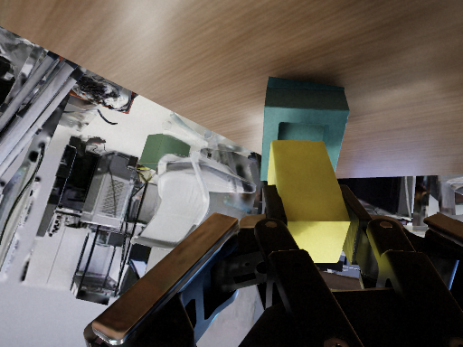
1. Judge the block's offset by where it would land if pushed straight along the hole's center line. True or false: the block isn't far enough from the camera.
True
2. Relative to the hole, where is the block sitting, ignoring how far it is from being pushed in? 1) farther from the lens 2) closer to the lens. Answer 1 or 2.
2
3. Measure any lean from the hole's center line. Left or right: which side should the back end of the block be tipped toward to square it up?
Left
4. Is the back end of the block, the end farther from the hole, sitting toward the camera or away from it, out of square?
Away from it
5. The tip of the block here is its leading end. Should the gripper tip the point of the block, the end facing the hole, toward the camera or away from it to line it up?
Away from it
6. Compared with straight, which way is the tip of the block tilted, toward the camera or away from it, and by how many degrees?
Toward the camera, 2°
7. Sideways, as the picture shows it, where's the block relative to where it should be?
Too far left
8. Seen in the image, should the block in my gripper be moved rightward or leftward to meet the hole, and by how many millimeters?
Rightward, 4.6 mm
